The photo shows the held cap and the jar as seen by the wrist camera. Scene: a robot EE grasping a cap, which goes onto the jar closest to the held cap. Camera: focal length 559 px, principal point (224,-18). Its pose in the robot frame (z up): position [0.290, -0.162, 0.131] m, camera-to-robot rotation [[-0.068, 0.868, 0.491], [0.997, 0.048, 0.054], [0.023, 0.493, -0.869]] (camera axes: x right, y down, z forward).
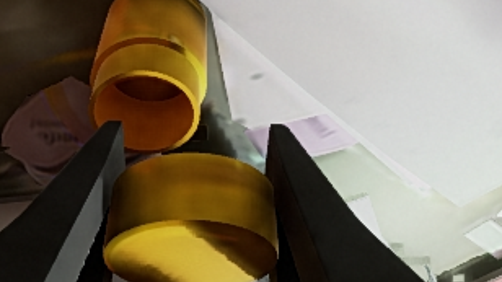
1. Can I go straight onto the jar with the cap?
No. Tilt the cap's rear end 12° toward the camera, pivoting on its leading end. Shift the cap 11 mm left and 6 mm away from the camera. Then slide it straight on.
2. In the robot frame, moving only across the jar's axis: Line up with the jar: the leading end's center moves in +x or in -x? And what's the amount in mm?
+x, 6 mm
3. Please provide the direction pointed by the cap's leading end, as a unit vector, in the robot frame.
[-0.21, 0.00, -0.98]
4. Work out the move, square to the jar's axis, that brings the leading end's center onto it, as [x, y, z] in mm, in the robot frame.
[5.6, -11.3, 0.0]
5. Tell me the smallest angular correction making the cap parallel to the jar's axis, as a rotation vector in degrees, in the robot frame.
[0, -12, 0]
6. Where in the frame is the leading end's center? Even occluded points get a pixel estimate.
(193,197)
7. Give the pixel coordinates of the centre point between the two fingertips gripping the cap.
(195,146)
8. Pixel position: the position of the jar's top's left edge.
(87,110)
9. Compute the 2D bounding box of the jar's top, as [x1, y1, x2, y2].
[88, 71, 199, 154]
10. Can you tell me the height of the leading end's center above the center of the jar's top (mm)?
26 mm
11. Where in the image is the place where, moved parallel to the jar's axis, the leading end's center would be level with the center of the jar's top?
(196,96)
